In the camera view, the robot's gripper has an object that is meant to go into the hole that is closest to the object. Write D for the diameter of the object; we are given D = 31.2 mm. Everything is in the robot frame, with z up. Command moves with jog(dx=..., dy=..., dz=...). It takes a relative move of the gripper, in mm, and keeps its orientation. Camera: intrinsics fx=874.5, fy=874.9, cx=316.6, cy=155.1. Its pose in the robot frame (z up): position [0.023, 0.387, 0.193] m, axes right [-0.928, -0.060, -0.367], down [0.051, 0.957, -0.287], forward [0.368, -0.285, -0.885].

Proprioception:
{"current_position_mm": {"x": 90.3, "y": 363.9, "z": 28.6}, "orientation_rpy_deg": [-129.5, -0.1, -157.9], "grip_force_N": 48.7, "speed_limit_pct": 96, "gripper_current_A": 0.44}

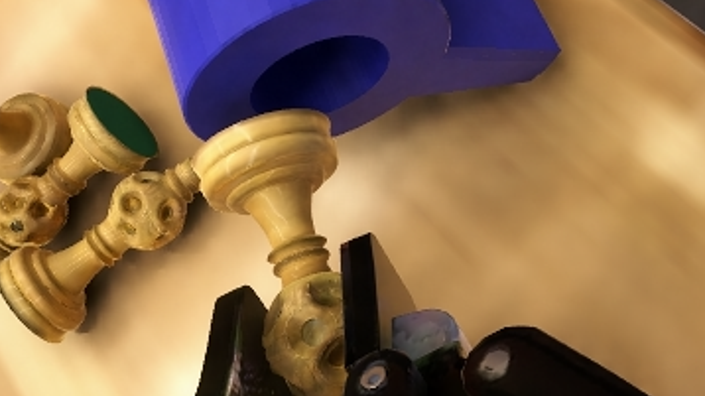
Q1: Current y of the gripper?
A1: 363.9 mm
